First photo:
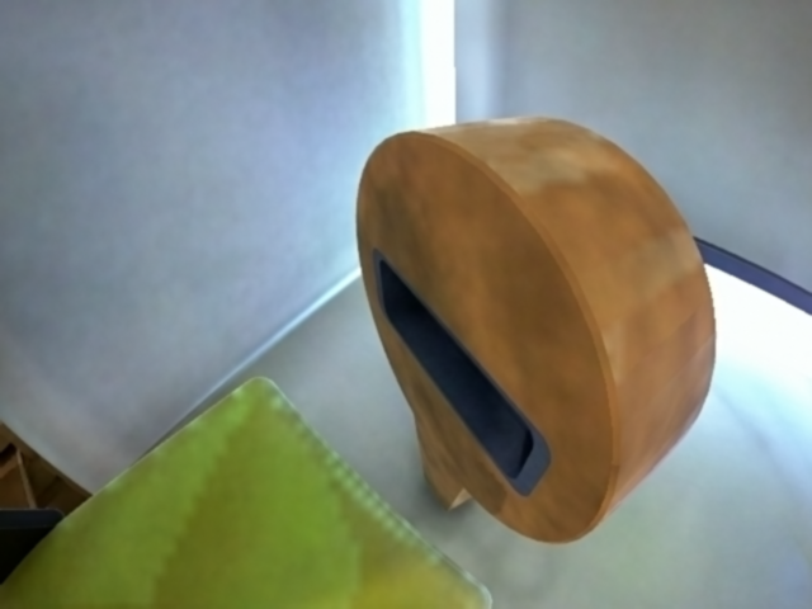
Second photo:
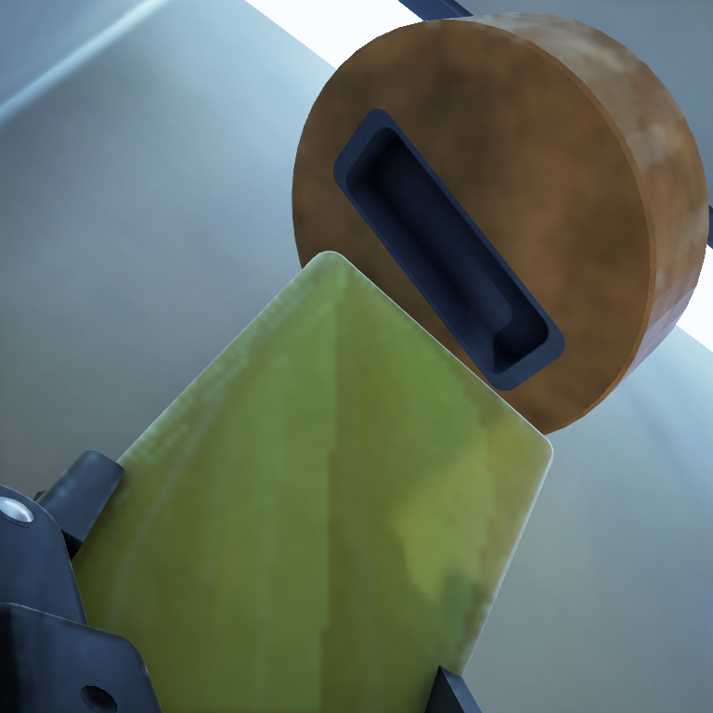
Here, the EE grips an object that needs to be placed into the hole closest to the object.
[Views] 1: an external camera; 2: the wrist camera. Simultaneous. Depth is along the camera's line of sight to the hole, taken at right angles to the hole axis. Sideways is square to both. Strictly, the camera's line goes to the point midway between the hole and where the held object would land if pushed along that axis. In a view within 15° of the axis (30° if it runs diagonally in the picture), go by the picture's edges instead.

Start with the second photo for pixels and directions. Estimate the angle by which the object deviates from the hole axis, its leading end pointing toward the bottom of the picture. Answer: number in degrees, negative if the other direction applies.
-17
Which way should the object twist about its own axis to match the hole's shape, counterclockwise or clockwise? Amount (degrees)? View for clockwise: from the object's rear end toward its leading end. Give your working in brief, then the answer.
Across its leading end, its midline runs from (313, 268) to (528, 459)
Matched to the hole, that would run from (312, 270) to (530, 458)
So it's rolled about 1° clockwise
So: 1° counterclockwise
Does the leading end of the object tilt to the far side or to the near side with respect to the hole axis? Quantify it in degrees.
1° to the far side
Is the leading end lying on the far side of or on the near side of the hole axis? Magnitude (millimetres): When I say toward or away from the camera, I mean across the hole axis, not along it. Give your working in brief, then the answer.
The second photo: leading end at (422, 365), hole at (440, 252)
The first photo: leading end at (365, 487), hole at (439, 358)
Let g be the gap along the axis, d the offset away from the second photo's camera, and s the offset downward in the second photo
s ≈ 21.6 mm
In the second photo it looks 14.2 mm out along the axis: 0.62 g + 0.78 d - 0.07 s = 14.2
In the first photo it looks 24.1 mm out along the axis: 0.94 g + 0.32 d - 0.14 s = 24.1
Solving: g = 30.2 mm, d = -3.8 mm
So: 3.8 mm to the near side
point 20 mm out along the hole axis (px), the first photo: (367, 391)
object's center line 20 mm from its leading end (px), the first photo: (290, 549)
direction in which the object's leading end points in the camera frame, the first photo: [0.70, -0.52, 0.48]
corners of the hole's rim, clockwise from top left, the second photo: (385, 118), (555, 334), (493, 379), (340, 181)
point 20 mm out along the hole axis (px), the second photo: (392, 275)
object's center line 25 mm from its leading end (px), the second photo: (372, 441)
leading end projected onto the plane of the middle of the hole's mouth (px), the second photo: (493, 320)
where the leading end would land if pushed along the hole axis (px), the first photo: (491, 423)
